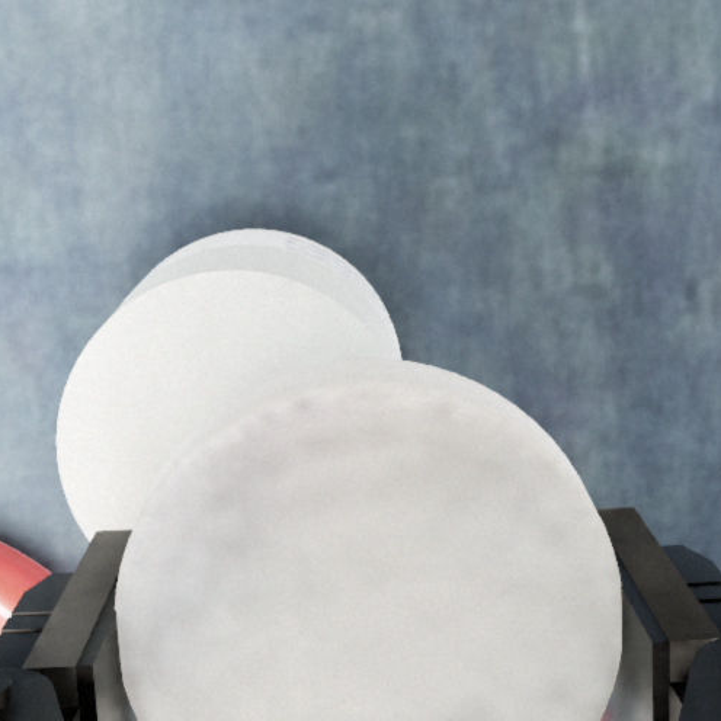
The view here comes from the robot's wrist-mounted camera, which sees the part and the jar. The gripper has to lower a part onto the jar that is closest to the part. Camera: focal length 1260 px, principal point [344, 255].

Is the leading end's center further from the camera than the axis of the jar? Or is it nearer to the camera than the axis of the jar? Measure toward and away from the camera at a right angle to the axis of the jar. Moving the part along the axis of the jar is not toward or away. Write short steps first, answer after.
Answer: Leading end at [367, 587], jar at [235, 446]
Gap along the axis ≈ 33.2 mm
Pushed straight on, it lands at [362, 486]
Its miss has a component of 26.1 px further from the camera
Scale that way ≈ 7.14 px/mm
Offset = 26.1 / 7.14 = 3.7 mm
So: Further
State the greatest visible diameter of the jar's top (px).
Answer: 361 px
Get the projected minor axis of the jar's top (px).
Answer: 342 px
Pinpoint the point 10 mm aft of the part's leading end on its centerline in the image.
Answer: [369, 630]
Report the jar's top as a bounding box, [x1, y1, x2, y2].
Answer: [55, 269, 415, 617]
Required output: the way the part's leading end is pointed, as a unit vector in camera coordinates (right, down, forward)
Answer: [0.00, -0.18, 0.98]
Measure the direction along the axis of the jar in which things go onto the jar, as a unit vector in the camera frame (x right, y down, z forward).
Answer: [0.00, -0.15, 0.99]
